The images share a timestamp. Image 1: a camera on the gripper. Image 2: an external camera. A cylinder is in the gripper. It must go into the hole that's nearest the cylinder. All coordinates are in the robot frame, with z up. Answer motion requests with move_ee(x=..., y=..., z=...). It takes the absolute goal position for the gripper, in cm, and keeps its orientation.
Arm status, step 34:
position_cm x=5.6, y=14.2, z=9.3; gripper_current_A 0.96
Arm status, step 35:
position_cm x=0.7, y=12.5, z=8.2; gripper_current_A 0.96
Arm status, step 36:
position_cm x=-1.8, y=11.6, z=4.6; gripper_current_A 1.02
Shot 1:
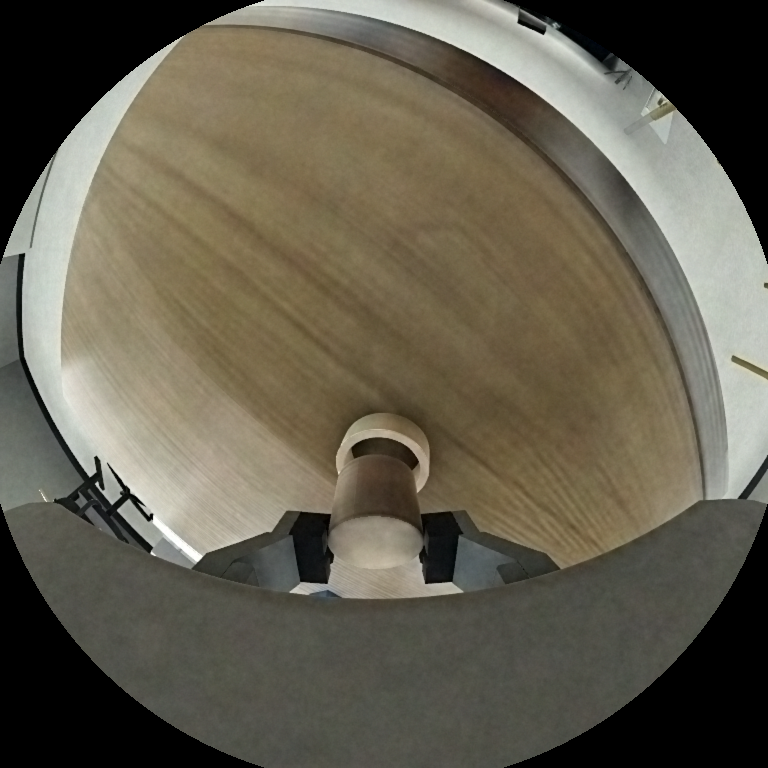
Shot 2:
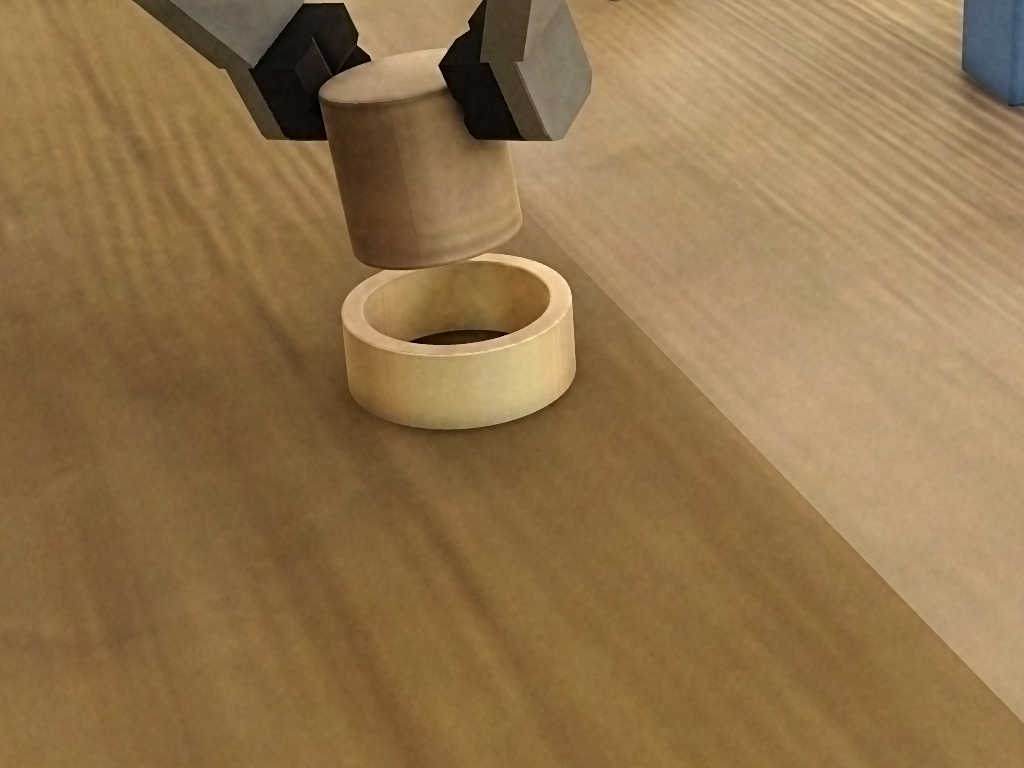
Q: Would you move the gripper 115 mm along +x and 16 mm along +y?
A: move_ee(x=9.7, y=13.2, z=4.6)
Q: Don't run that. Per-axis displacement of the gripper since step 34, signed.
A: x=-7.4, y=-2.6, z=-4.7
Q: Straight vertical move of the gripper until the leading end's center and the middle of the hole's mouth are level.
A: move_ee(x=-1.8, y=11.6, z=3.2)
